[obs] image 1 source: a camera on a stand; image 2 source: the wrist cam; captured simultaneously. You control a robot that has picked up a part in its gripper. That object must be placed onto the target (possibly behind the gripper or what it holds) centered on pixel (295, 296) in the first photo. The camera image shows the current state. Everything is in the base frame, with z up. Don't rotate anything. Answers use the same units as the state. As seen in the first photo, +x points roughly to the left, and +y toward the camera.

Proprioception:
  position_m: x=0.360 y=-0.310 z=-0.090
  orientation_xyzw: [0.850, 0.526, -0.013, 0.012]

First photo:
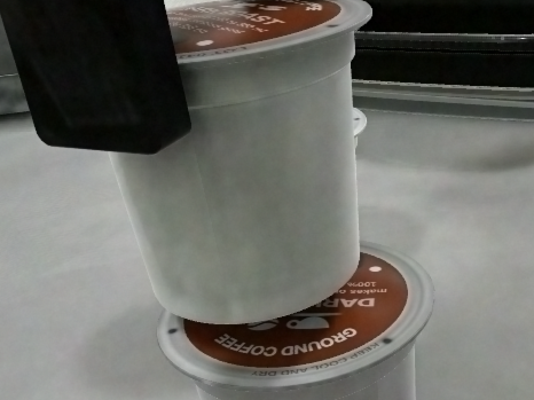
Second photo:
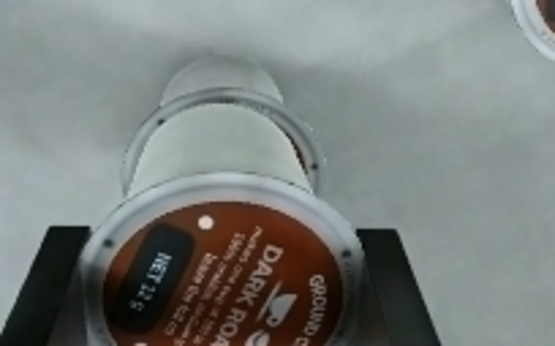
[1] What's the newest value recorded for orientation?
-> [0.850, 0.526, -0.013, 0.012]

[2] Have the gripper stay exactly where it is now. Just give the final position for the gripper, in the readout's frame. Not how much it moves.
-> x=0.360 y=-0.310 z=-0.090

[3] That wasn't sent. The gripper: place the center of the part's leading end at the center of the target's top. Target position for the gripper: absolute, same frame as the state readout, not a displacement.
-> x=0.354 y=-0.309 z=-0.095
